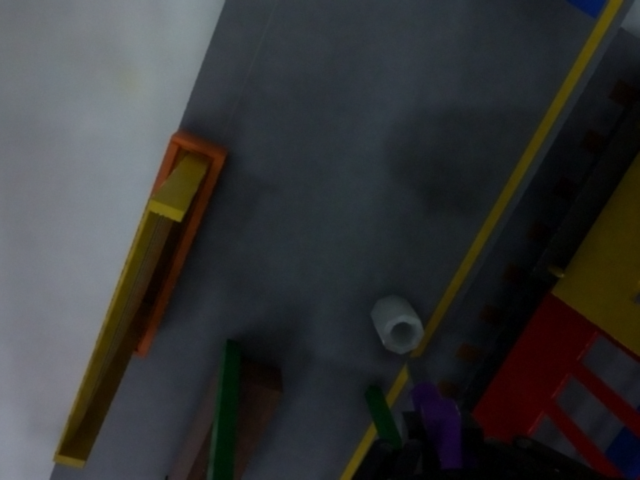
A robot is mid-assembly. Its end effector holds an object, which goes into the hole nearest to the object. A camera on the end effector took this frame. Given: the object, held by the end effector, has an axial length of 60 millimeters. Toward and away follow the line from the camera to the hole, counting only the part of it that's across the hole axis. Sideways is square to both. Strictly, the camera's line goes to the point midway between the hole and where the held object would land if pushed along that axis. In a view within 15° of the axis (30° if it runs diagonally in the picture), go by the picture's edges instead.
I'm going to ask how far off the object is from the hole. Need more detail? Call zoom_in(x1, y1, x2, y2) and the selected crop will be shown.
zoom_in(350, 290, 470, 410)
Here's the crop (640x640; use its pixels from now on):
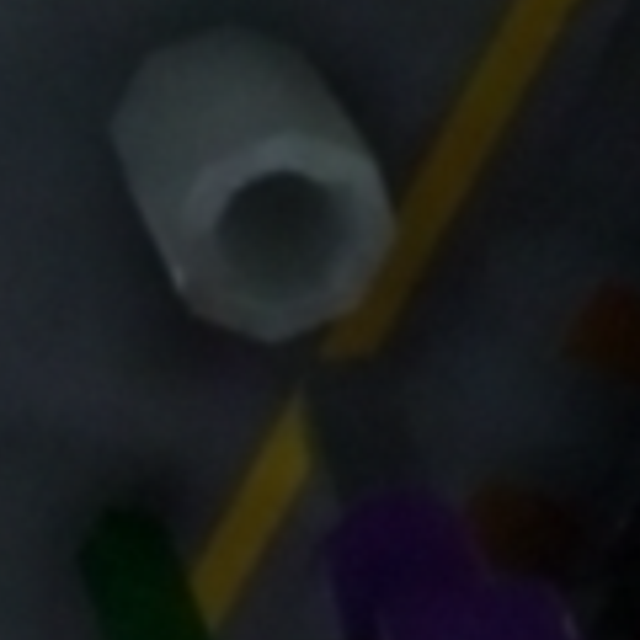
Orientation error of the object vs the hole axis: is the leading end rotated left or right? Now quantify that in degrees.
6° right
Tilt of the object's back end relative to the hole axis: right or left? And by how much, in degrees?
6° left
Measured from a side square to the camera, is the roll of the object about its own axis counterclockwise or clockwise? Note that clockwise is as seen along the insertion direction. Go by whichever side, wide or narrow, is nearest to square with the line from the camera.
Clockwise
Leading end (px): (338, 381)
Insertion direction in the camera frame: [-0.13, -0.32, 0.94]
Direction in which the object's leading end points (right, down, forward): [-0.01, -0.33, 0.94]
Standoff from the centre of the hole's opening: 24.0 mm
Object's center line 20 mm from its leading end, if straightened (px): (414, 518)
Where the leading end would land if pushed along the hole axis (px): (261, 244)
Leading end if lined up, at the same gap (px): (362, 375)
